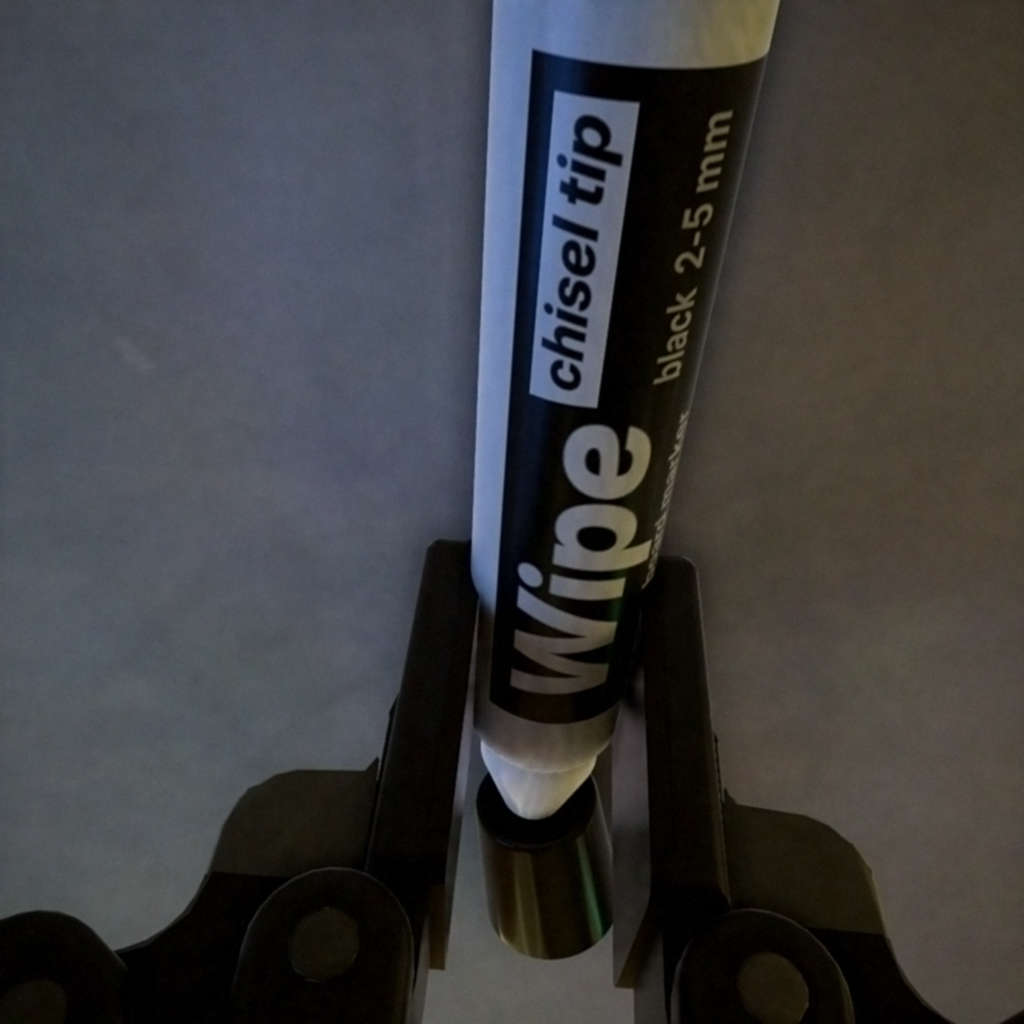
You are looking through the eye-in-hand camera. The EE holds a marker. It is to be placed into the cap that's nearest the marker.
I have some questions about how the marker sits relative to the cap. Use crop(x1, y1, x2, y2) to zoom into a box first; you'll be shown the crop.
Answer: crop(190, 420, 660, 890)
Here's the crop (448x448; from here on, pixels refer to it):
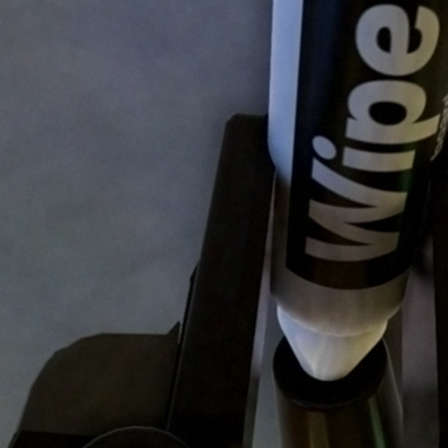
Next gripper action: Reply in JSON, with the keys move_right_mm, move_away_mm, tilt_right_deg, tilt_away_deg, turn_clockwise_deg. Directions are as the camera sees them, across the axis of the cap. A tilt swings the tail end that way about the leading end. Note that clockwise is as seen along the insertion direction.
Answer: {"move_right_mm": 0.3, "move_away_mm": 0.7, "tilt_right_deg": -10, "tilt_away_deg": 7, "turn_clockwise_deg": 0}
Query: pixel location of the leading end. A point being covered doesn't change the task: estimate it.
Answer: (326, 354)
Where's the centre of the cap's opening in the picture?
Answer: (329, 358)
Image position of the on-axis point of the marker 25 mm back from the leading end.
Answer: (342, 234)
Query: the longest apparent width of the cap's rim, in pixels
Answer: 105
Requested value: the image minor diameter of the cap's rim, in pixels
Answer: 86
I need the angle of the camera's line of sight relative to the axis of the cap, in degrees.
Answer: 39
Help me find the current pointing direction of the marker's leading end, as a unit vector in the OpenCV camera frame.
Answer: [-0.06, 0.77, 0.63]
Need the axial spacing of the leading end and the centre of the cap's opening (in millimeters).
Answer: 1.8
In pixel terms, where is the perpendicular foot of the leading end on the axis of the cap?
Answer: (328, 350)
